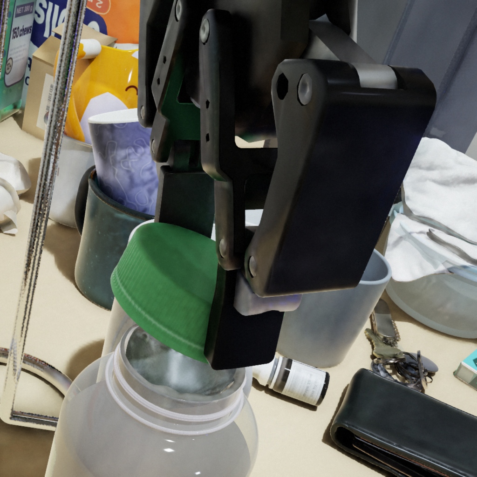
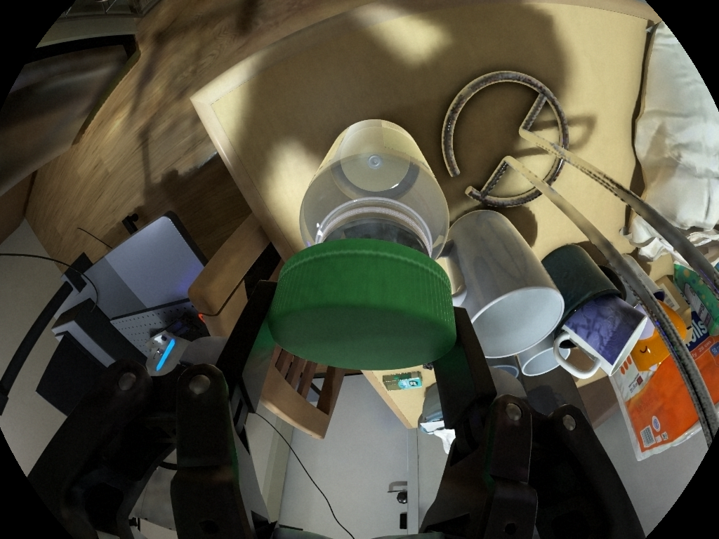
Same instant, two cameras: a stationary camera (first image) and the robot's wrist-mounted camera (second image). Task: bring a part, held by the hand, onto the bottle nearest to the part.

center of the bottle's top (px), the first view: (184, 356)
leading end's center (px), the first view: (187, 312)
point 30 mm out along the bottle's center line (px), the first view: (205, 290)
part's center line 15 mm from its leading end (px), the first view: (207, 277)
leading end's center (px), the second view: (364, 295)
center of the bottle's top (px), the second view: (373, 268)
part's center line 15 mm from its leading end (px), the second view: (361, 336)
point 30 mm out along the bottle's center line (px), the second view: (371, 324)
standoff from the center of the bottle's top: 23 mm
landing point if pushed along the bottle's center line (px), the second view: (366, 254)
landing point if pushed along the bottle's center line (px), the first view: (170, 363)

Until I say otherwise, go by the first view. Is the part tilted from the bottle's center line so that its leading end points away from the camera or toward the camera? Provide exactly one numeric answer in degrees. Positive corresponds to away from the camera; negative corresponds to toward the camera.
-8

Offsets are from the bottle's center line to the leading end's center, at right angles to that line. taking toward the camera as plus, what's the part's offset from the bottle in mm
+7 mm

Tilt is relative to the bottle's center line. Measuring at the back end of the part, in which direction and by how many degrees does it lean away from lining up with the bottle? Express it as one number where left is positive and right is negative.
-12°

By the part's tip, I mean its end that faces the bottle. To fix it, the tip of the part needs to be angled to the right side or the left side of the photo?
It needs to be angled to the right side.

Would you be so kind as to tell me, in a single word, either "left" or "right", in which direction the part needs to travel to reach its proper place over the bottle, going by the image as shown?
right

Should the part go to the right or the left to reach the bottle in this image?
The right
